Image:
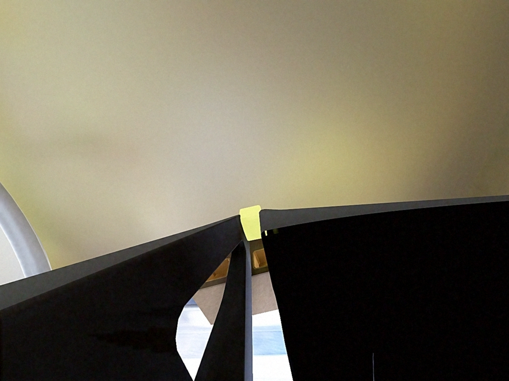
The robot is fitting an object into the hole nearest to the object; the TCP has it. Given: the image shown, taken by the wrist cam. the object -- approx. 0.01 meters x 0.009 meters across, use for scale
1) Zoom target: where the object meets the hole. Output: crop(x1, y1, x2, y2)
crop(230, 180, 330, 280)
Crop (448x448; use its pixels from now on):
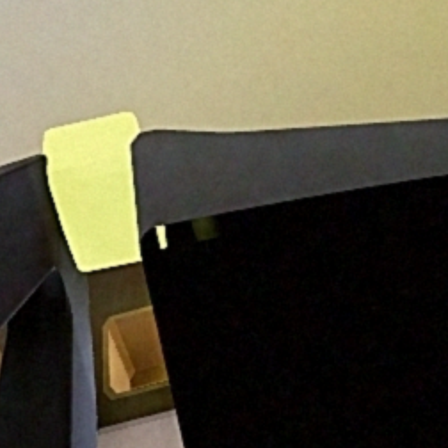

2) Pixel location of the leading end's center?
[121, 238]

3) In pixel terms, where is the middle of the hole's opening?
[159, 342]

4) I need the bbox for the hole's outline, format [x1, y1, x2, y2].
[108, 295, 219, 395]

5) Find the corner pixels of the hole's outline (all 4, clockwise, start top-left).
[108, 321], [204, 295], [219, 366], [110, 395]

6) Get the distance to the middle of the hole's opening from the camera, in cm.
8.8 cm

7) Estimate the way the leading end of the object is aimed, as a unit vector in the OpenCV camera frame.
[0.26, 0.83, 0.50]

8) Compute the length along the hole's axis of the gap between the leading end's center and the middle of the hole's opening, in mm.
11.4

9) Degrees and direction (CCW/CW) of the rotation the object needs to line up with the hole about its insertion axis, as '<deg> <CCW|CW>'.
3 CCW

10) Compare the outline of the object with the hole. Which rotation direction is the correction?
Counterclockwise

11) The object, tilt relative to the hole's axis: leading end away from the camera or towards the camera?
Away

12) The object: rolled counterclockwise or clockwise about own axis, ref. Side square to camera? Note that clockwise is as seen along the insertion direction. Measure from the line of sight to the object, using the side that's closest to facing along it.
Clockwise

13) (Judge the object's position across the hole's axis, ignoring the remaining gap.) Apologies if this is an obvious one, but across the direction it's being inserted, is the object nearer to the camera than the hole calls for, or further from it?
further

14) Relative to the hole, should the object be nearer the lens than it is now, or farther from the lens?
Nearer

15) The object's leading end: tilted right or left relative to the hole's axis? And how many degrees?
1 degree left

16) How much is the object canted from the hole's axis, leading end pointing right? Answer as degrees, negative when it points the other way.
-1
